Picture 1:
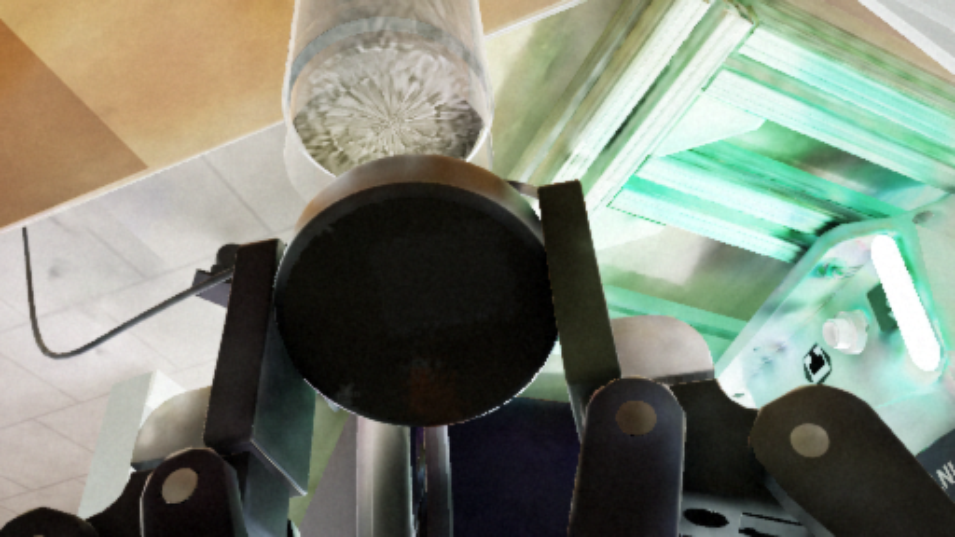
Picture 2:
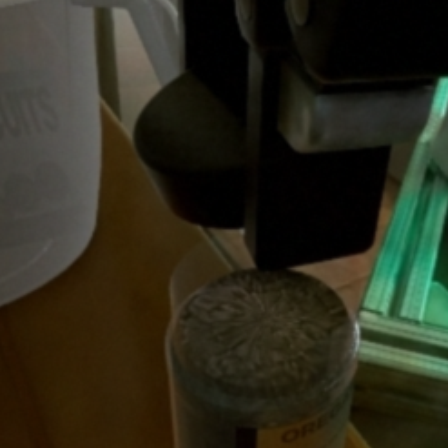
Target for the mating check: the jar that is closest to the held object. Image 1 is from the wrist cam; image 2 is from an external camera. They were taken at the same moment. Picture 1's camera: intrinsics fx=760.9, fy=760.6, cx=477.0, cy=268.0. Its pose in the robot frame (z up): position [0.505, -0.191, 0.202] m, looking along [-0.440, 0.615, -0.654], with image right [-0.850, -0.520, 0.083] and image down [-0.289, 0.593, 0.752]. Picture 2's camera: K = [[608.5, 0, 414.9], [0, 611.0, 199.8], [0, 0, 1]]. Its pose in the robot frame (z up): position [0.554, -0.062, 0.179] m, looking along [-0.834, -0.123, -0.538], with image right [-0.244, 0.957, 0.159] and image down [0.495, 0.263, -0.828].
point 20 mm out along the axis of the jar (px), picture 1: (391, 190)
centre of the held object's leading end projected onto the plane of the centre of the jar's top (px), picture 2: (266, 305)
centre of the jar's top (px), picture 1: (390, 123)
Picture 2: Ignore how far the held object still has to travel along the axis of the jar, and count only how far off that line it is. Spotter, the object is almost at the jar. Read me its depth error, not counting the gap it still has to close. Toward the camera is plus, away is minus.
-5 mm
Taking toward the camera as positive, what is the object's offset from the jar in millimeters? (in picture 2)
-5 mm
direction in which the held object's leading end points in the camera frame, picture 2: [0.15, 0.74, 0.66]
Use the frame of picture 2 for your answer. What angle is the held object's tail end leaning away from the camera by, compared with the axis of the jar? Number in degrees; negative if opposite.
-6
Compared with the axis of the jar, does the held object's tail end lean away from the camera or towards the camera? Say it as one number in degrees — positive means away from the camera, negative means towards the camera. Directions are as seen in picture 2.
-6
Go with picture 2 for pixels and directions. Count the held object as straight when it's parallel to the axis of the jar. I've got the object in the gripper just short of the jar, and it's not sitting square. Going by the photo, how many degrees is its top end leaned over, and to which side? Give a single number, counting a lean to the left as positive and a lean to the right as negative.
19°
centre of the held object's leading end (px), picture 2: (272, 149)
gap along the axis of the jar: 42 mm
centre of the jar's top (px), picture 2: (267, 320)
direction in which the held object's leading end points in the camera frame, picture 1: [-0.03, -0.49, 0.87]
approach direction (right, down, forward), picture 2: [-0.16, 0.83, 0.54]
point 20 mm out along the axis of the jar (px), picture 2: (269, 251)
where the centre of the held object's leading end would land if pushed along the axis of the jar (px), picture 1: (414, 123)
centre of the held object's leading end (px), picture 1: (421, 278)
